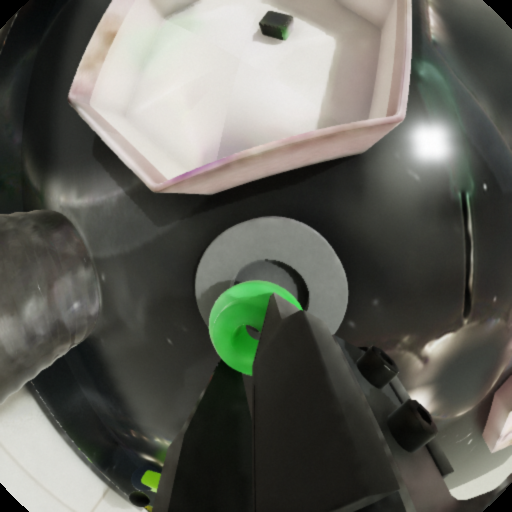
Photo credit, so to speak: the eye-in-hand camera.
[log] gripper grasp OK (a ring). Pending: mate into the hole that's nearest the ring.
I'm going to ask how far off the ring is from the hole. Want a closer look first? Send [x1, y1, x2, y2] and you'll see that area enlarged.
[190, 220, 360, 390]
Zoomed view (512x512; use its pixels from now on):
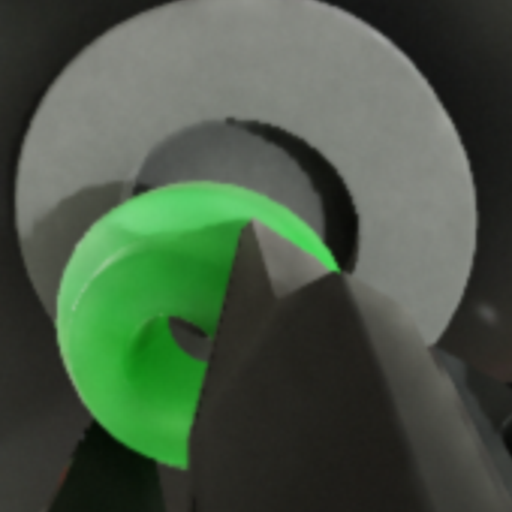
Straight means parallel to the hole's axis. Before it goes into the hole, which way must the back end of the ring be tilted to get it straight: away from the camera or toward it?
The back end must be tilted 7° away from the camera.
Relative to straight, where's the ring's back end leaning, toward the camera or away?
It's leaning toward the camera.
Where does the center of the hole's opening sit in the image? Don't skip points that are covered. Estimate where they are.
(235, 238)
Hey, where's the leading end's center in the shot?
(209, 323)
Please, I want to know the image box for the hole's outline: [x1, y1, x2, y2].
[116, 118, 359, 344]
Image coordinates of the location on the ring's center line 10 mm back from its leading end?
(180, 355)
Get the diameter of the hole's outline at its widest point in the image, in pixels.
244 px
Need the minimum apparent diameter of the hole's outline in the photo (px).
221 px
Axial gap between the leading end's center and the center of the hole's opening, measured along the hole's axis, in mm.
22.7 mm
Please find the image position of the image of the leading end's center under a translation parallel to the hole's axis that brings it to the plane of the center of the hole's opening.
(238, 244)
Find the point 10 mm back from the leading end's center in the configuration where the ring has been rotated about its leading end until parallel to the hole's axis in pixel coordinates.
(191, 371)
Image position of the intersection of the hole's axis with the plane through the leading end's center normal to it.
(205, 317)
